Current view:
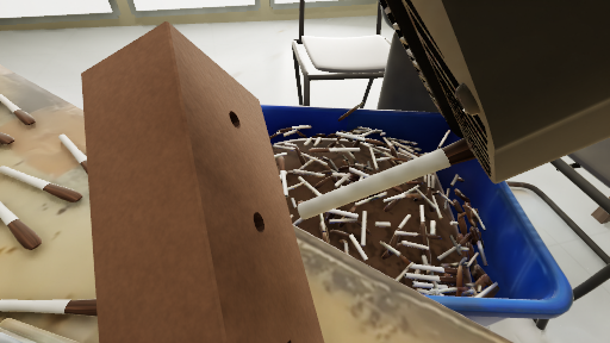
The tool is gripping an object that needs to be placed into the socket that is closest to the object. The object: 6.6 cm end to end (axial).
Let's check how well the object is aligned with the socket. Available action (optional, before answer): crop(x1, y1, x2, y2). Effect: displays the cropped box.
crop(240, 110, 450, 320)
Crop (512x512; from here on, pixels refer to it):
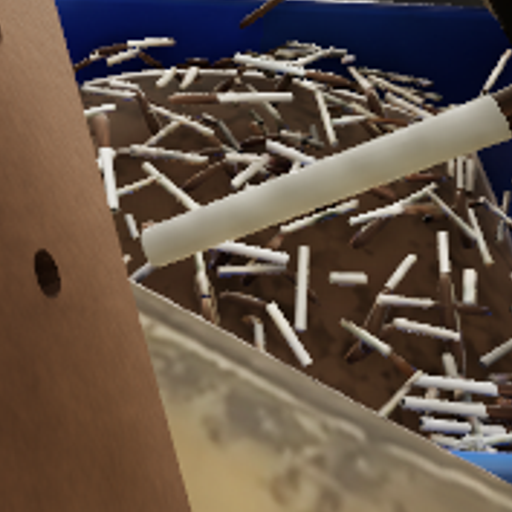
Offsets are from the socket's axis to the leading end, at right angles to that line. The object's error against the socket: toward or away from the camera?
Away
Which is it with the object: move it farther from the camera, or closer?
Move it closer to the camera, 2.0 mm.
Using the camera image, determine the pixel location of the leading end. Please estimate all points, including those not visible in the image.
(149, 249)
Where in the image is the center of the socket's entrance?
(47, 273)
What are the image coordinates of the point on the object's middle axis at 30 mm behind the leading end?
(403, 152)
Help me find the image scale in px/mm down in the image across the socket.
8.5
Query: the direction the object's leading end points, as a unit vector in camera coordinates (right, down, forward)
[-0.88, 0.37, 0.28]
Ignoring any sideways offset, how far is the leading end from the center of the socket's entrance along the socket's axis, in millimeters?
12.3 mm
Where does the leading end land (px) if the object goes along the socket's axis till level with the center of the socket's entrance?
(58, 281)
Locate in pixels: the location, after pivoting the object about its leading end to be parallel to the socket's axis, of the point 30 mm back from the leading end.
(405, 159)
